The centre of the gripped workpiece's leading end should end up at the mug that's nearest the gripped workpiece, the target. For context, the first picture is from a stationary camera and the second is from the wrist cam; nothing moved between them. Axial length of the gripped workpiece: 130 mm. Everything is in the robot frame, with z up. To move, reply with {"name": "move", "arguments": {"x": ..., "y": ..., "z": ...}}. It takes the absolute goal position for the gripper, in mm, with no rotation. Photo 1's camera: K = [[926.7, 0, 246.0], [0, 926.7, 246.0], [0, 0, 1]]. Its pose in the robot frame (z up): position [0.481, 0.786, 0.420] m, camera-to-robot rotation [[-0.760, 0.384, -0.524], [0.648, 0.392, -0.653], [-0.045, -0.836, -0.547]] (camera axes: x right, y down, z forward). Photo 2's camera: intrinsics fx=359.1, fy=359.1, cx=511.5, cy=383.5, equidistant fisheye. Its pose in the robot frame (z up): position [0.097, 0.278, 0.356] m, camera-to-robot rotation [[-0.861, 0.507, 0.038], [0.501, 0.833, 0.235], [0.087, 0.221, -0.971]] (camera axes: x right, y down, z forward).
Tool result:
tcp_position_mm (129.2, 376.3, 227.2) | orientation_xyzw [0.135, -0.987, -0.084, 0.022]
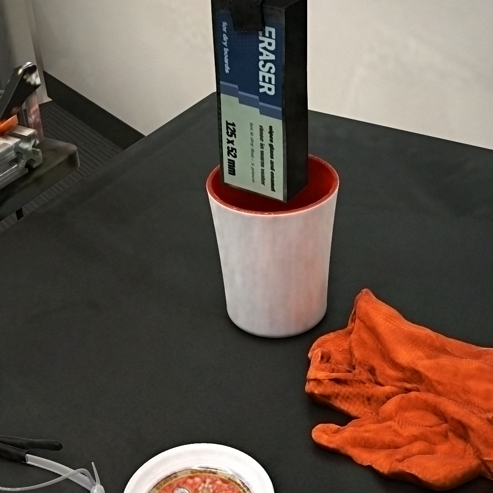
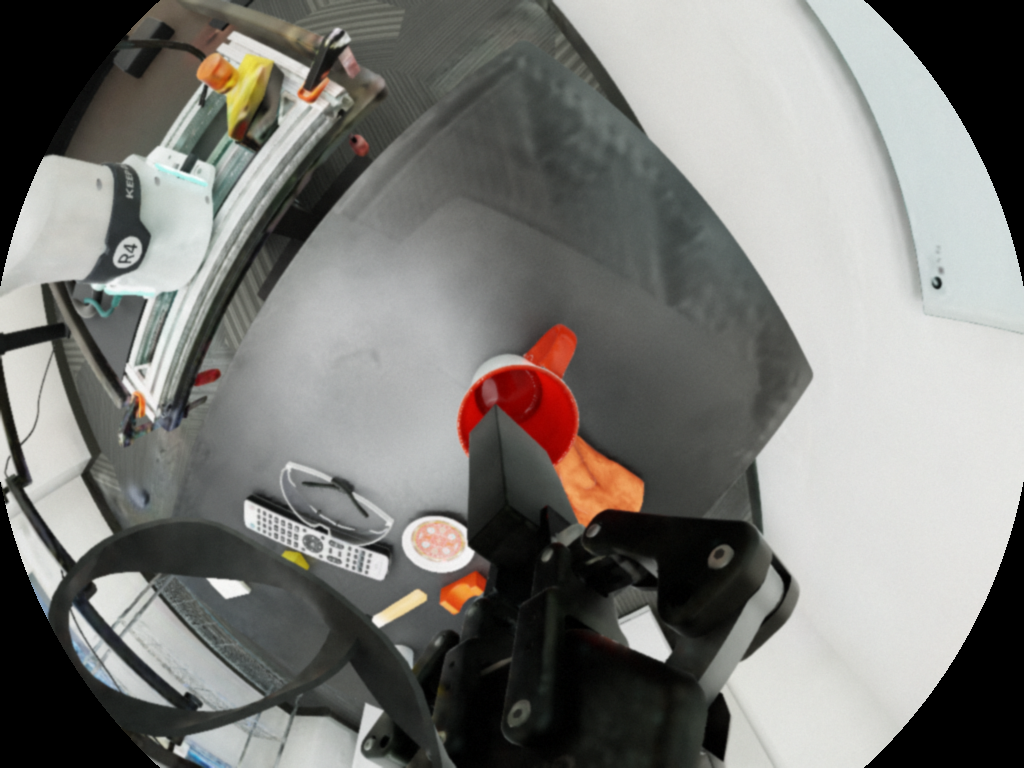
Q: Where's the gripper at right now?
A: (129.2, 376.3, 227.2)
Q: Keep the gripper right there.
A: {"name": "move", "arguments": {"x": 129.2, "y": 376.3, "z": 227.2}}
